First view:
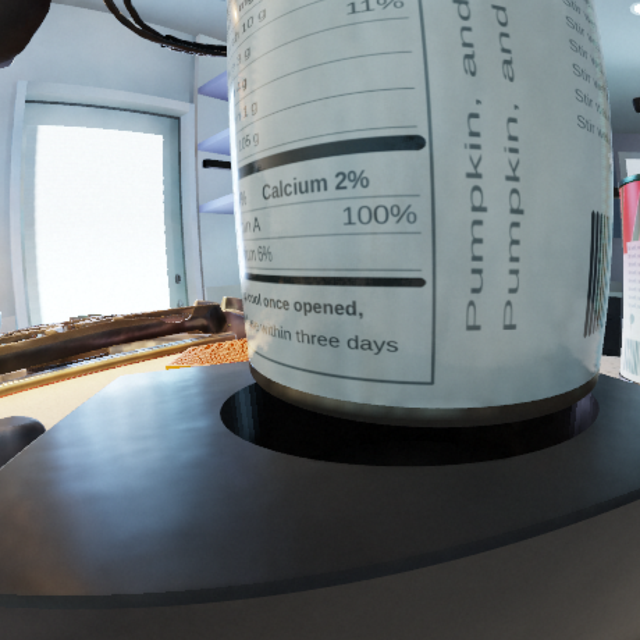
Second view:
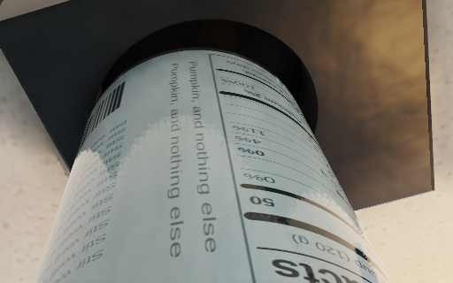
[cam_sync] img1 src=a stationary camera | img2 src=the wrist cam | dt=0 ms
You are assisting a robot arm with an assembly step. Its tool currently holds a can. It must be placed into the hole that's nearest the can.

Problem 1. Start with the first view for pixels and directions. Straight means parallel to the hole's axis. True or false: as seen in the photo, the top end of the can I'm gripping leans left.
False

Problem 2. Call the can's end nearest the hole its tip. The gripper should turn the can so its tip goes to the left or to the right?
So the tip goes to the right.

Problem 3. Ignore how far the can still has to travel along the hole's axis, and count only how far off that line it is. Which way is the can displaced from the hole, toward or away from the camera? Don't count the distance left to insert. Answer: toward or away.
away

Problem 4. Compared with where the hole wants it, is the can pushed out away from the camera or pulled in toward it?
Pushed out

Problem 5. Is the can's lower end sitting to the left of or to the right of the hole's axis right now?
right

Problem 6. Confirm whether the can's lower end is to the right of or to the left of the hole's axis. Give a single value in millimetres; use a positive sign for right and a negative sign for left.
3

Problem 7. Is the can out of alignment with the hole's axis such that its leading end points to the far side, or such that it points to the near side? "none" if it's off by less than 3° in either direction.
far side

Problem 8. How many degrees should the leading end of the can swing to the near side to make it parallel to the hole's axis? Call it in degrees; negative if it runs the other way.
8
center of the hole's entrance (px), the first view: (409, 389)
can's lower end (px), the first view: (424, 350)
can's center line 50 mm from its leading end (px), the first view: (419, 113)
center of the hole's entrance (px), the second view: (208, 124)
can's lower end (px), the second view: (197, 154)
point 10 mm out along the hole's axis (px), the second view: (210, 141)
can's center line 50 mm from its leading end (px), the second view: (205, 249)
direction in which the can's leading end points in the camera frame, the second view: [-0.09, -0.45, 0.89]
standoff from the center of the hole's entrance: 7 mm
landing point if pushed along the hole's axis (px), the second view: (196, 143)
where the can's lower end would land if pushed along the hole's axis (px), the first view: (425, 380)

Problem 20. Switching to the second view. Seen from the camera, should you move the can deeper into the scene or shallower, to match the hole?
Shallower

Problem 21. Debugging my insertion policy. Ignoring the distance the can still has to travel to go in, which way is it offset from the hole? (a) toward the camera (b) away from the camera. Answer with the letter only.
b
